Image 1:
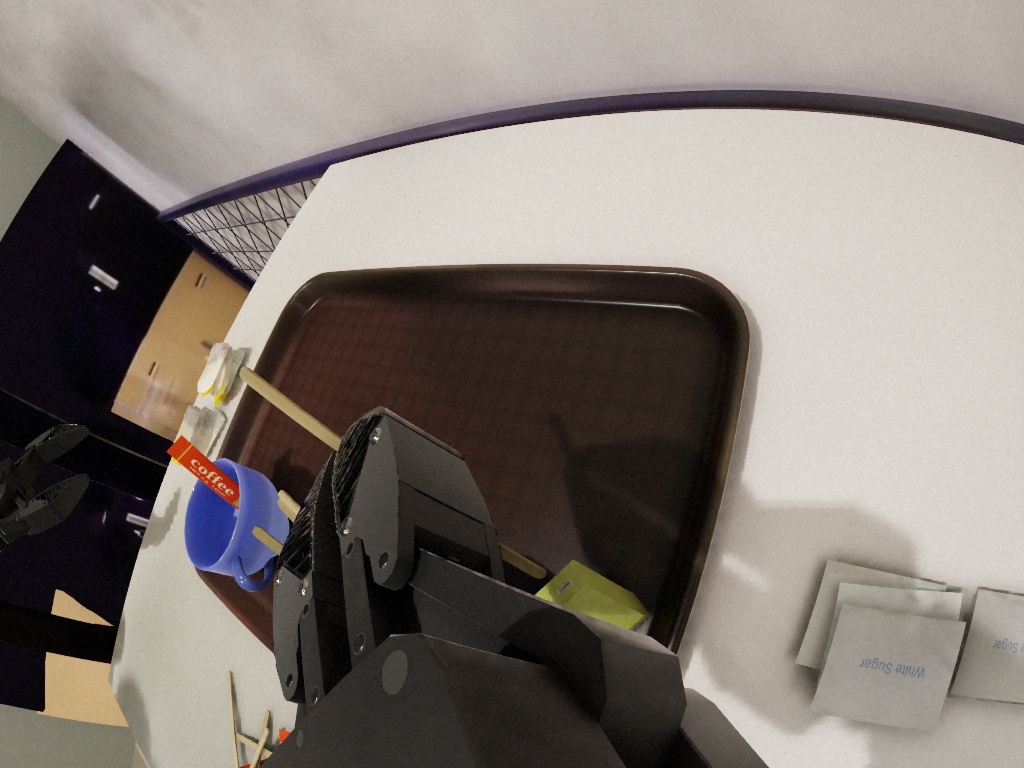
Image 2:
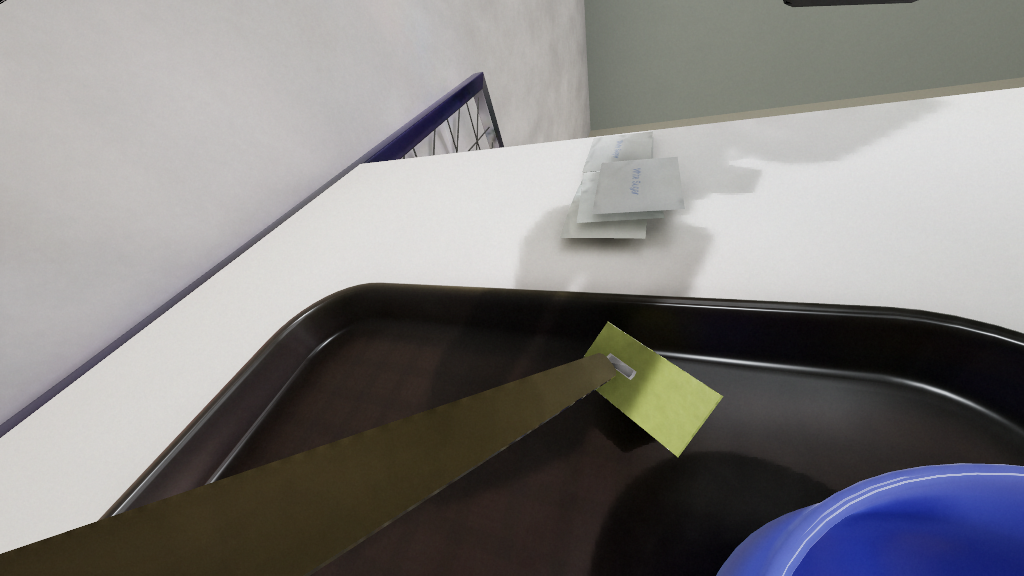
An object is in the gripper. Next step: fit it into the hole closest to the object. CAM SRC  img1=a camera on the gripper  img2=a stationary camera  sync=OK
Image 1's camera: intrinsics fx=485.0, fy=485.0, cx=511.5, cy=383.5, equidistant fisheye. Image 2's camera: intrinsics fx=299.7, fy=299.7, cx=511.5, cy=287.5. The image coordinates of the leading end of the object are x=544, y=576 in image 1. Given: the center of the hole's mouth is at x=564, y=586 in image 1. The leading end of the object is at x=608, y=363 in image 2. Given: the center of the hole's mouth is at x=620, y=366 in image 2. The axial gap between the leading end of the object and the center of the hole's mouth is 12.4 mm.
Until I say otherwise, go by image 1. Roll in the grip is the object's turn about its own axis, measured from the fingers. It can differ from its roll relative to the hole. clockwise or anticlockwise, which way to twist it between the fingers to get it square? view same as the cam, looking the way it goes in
anticlockwise

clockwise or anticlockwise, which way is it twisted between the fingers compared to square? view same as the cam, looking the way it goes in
clockwise

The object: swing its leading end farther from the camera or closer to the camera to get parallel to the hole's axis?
Farther

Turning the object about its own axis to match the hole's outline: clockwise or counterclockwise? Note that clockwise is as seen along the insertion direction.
Counterclockwise

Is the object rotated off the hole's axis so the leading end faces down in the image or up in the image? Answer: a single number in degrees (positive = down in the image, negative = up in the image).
+1
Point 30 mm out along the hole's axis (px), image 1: x=512, y=559
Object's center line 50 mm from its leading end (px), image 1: x=441, y=513
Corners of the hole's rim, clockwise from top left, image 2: x=611, y=354, x=634, y=371, x=629, y=378, x=606, y=361
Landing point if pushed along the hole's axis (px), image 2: x=619, y=366
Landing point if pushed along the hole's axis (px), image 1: x=564, y=586
